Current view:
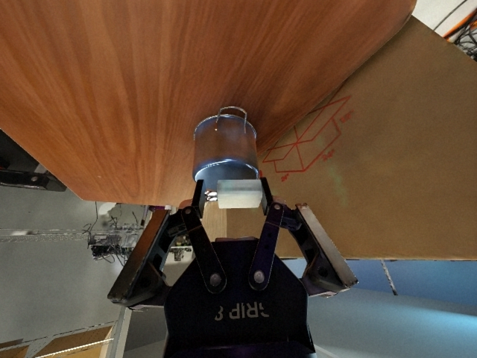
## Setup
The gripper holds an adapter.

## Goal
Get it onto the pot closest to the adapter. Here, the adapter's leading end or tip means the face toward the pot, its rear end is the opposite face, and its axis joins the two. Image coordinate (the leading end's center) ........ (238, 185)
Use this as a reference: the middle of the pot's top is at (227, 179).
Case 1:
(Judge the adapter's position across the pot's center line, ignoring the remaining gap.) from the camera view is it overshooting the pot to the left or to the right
to the right
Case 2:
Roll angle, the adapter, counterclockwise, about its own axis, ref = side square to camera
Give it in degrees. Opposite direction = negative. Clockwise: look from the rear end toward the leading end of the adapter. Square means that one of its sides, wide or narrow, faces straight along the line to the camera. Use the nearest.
-4
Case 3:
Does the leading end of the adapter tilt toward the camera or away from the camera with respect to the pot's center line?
away
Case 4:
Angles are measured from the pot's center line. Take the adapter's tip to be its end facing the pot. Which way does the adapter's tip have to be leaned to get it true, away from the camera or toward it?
Toward
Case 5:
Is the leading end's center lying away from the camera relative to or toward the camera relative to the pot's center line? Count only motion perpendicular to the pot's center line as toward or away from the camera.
toward
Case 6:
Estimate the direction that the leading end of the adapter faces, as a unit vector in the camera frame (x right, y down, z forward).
[-0.04, -0.83, 0.55]
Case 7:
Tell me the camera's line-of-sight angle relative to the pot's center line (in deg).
64°
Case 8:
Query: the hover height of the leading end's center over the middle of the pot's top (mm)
15.7 mm
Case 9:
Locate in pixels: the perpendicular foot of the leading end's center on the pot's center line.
(227, 190)
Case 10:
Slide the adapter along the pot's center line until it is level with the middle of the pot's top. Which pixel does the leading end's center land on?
(237, 174)
